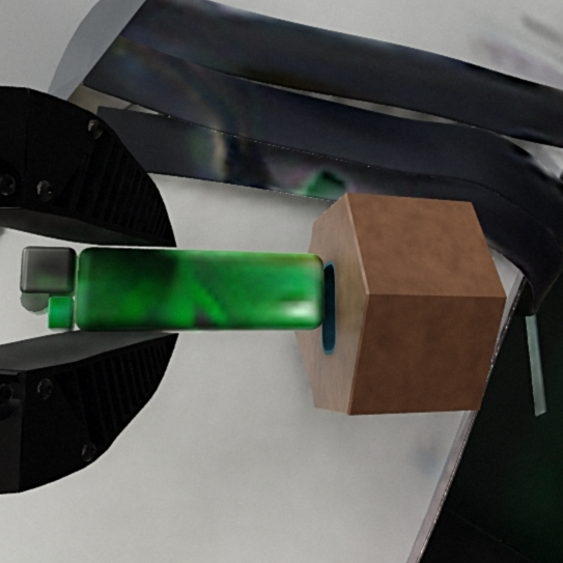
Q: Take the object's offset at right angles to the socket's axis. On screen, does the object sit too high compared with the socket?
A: Yes
